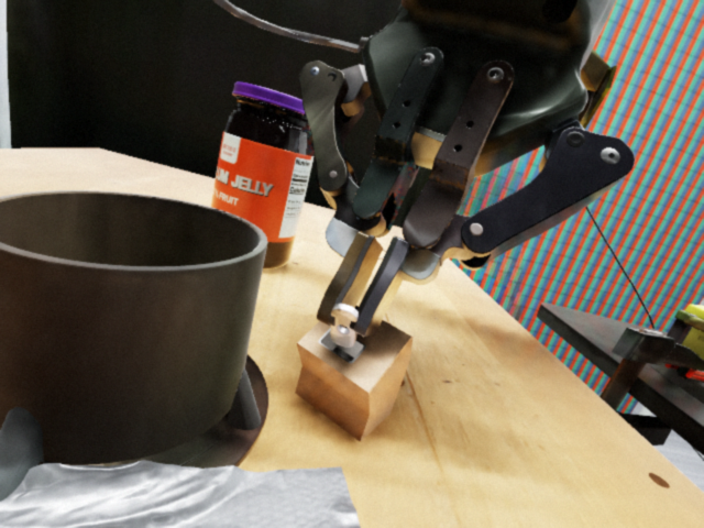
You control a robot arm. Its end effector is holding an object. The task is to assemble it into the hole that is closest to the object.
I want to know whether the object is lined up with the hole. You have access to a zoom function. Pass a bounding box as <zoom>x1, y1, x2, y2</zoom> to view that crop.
<zoom>280, 280, 400, 400</zoom>
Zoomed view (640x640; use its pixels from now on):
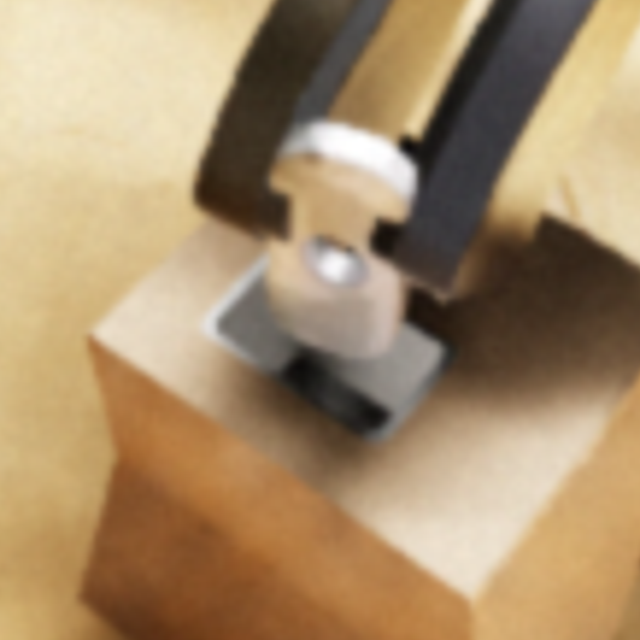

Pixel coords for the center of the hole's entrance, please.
(327, 338)

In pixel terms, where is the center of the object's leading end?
(333, 336)

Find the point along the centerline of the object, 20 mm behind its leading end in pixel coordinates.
(345, 178)

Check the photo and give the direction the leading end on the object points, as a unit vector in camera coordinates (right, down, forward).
[-0.06, 0.69, 0.72]

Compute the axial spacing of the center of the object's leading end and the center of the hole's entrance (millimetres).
0.5 mm

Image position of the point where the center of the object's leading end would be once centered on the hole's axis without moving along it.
(327, 334)

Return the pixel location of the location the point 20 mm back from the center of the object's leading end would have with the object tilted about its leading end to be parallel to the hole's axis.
(315, 167)

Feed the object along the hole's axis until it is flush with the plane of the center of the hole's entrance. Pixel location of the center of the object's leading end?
(333, 340)

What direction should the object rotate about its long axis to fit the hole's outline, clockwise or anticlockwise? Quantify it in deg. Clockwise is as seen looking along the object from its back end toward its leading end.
clockwise, 19.2 degrees

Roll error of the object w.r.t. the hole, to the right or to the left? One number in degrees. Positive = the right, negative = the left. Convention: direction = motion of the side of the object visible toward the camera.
19.2

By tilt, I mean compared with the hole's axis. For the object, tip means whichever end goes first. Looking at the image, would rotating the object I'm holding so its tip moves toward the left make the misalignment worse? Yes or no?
Yes

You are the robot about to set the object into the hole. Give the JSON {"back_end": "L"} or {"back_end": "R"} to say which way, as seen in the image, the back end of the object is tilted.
{"back_end": "R"}

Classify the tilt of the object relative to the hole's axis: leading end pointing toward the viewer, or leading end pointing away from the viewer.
away

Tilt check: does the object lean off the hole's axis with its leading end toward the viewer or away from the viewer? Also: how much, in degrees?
away, 3.4 degrees
